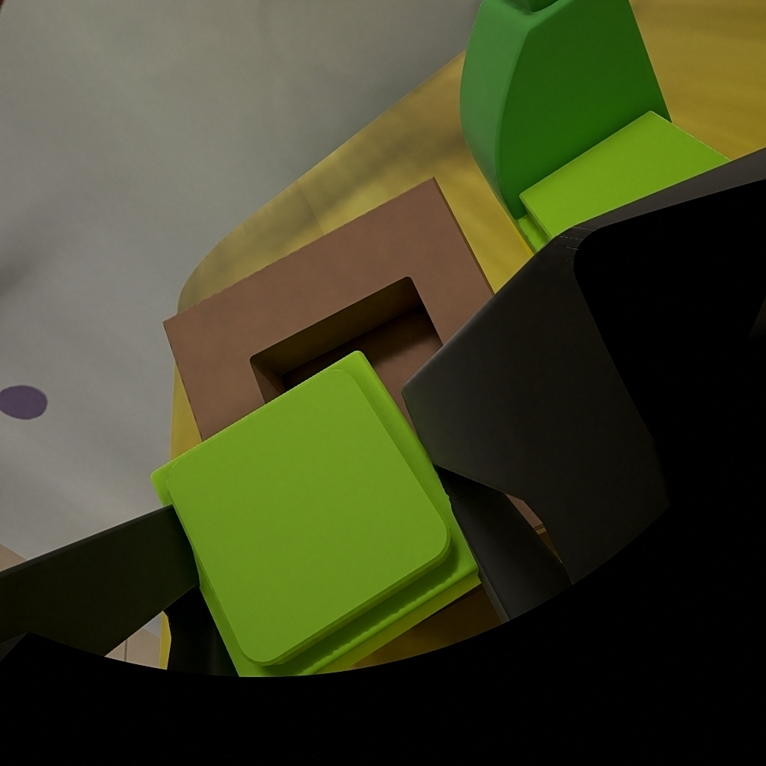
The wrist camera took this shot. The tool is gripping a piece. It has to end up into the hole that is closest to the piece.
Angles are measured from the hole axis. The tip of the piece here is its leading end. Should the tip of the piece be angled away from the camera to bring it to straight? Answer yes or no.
no
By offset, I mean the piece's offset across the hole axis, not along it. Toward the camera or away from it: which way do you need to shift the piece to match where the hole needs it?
Away
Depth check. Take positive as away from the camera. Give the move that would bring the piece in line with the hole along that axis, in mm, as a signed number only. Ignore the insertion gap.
+8.0
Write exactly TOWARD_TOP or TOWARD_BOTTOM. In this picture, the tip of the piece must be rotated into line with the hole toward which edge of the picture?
TOWARD_TOP
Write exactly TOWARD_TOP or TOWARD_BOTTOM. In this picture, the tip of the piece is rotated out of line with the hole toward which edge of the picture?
TOWARD_BOTTOM
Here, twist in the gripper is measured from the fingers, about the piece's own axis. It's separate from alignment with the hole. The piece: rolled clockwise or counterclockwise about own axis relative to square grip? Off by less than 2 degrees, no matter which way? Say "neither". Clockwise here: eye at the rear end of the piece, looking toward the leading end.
Counterclockwise
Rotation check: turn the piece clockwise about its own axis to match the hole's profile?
Yes
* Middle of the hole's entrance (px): (361, 398)
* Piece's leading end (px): (341, 537)
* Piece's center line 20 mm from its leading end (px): (309, 512)
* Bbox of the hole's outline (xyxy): [248, 274, 490, 527]
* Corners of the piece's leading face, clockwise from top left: (203, 503), (380, 396), (494, 574), (297, 700)
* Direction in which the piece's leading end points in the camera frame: [0.14, 0.36, 0.92]
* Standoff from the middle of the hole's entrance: 10.6 mm
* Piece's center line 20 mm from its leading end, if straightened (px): (288, 537)
